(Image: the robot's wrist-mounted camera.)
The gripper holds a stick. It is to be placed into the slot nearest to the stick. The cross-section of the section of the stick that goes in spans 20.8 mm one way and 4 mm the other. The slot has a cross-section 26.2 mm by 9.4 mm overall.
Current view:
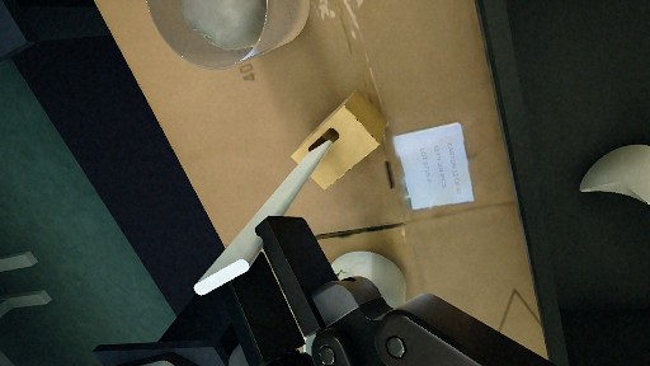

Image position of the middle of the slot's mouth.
(323, 142)

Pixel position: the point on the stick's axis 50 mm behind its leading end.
(302, 171)

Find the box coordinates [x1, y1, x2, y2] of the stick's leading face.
[306, 139, 333, 159]

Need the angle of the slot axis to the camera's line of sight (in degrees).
24 degrees

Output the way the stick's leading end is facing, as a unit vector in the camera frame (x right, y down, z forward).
[0.17, -0.33, 0.93]

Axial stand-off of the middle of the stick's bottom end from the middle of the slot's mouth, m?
0.004 m

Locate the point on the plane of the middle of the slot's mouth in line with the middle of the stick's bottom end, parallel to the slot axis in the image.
(320, 147)

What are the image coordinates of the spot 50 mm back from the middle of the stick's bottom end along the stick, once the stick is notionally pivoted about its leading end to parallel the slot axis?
(296, 180)

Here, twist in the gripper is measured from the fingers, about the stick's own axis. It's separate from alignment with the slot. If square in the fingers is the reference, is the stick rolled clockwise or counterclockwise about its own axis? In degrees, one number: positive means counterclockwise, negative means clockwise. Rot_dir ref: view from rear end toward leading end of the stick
-10

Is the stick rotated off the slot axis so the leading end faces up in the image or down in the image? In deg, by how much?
down, 7 degrees

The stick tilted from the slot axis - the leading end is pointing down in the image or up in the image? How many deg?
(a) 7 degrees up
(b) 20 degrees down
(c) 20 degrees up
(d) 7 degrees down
d

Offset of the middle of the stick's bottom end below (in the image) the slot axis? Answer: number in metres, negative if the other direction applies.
0.003

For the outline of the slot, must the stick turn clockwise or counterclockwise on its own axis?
counterclockwise

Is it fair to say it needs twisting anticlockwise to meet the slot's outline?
Yes

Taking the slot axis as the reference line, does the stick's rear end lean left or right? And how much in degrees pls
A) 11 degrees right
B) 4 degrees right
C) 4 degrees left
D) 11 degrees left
B

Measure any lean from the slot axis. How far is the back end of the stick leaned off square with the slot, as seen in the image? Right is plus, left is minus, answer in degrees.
4°

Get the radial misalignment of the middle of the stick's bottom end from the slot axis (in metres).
0.004 m
